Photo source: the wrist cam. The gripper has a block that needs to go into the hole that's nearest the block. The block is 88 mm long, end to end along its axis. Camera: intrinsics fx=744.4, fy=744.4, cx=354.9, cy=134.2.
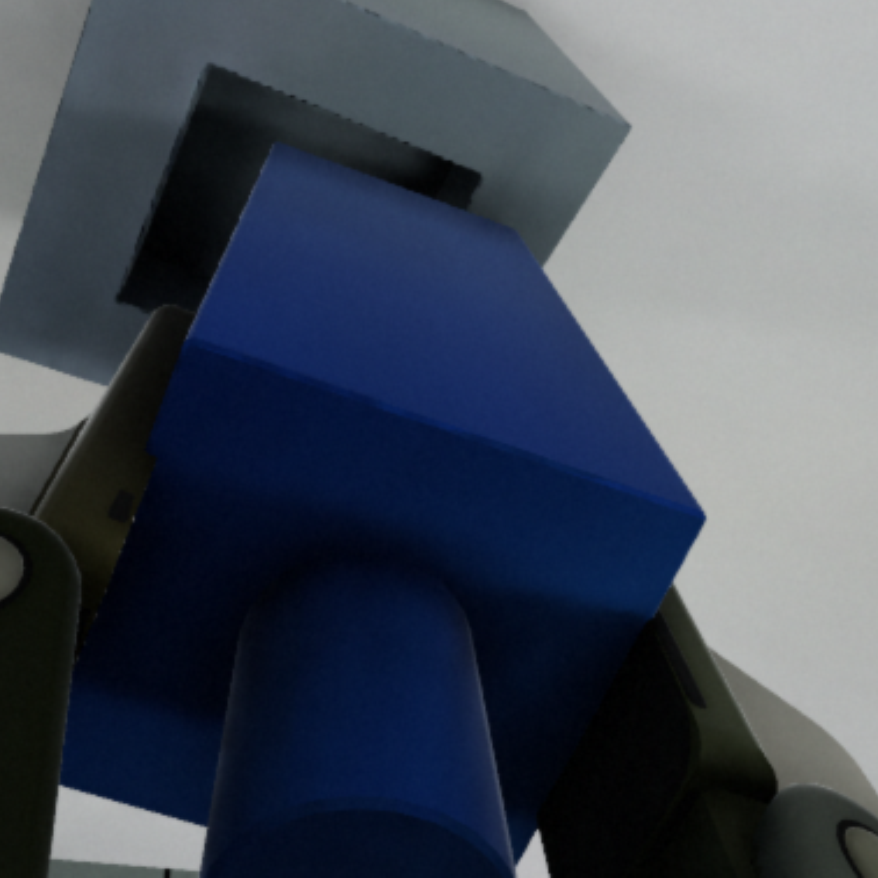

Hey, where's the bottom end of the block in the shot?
[351, 299]

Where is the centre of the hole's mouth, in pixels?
[293, 240]

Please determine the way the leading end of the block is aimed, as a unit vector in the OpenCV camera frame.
[-0.01, -0.21, 0.98]

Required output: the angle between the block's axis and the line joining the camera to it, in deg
24.4°

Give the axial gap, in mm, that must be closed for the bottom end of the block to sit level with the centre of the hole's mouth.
7.5 mm

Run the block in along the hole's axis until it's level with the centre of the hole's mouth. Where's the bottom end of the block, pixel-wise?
[351, 275]

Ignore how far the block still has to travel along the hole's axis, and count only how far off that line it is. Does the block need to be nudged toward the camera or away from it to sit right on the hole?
Toward it

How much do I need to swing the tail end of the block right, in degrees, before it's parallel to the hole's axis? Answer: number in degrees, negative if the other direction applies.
0.8

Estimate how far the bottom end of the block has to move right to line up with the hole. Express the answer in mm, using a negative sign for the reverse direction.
-10.9

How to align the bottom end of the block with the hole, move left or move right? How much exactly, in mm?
Left, 10.9 mm

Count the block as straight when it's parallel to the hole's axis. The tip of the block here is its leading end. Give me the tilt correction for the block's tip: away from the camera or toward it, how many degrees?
Toward the camera, 11.2°

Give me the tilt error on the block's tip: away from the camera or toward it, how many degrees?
Away from the camera, 11.2°

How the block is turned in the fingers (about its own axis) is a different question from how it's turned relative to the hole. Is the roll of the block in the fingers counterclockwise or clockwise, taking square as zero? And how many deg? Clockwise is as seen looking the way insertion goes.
Counterclockwise, 1.1°

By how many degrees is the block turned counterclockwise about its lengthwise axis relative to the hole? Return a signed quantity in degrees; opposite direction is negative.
2.8

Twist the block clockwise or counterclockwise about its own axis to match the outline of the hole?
Clockwise

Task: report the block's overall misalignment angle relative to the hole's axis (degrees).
11.2°

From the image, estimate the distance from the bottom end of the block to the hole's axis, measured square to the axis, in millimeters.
12.8 mm
